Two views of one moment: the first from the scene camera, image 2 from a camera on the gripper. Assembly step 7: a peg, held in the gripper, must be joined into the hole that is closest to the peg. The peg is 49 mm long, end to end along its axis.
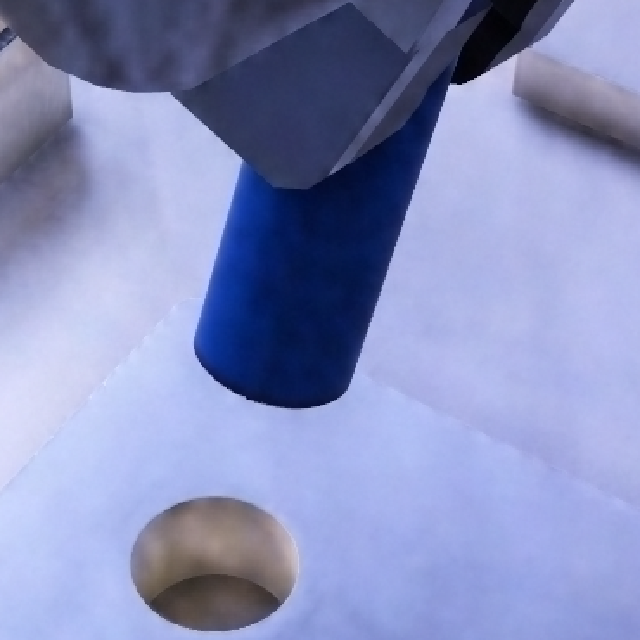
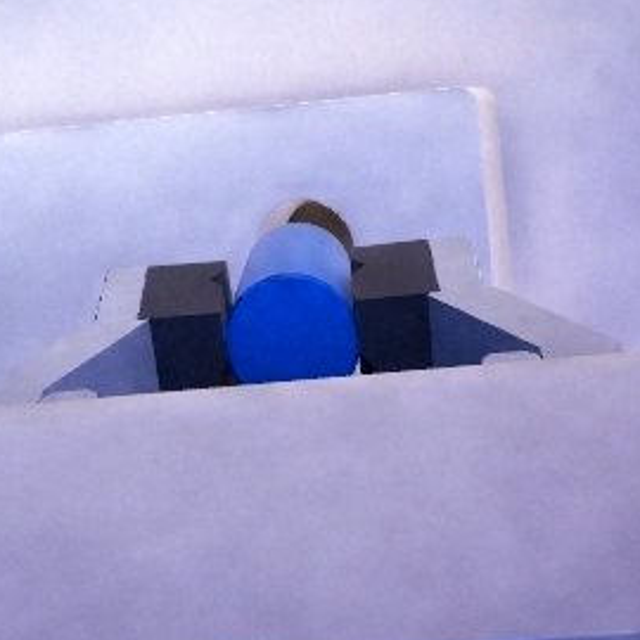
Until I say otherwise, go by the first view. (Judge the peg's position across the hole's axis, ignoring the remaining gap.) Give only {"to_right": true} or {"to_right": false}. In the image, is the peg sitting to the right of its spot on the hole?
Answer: {"to_right": true}
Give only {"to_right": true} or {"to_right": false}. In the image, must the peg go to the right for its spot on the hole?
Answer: {"to_right": false}
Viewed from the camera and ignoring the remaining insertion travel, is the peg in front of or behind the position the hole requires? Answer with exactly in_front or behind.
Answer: behind
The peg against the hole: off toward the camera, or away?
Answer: away
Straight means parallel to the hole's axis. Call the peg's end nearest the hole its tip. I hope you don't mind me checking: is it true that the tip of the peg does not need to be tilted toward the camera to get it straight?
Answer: Yes
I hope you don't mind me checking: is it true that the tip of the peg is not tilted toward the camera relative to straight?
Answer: No
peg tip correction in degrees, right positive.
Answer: 13
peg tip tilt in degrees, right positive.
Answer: -13
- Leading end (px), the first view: (271, 362)
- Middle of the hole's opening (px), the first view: (214, 562)
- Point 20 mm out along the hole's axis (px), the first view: (213, 437)
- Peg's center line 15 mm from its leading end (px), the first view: (311, 231)
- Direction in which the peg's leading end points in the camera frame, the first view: [-0.24, 0.77, 0.59]
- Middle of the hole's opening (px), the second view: (303, 252)
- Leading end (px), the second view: (298, 275)
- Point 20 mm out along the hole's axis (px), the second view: (259, 264)
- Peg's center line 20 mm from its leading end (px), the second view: (296, 298)
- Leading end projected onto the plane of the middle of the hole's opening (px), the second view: (349, 258)
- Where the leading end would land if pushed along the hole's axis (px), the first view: (267, 519)
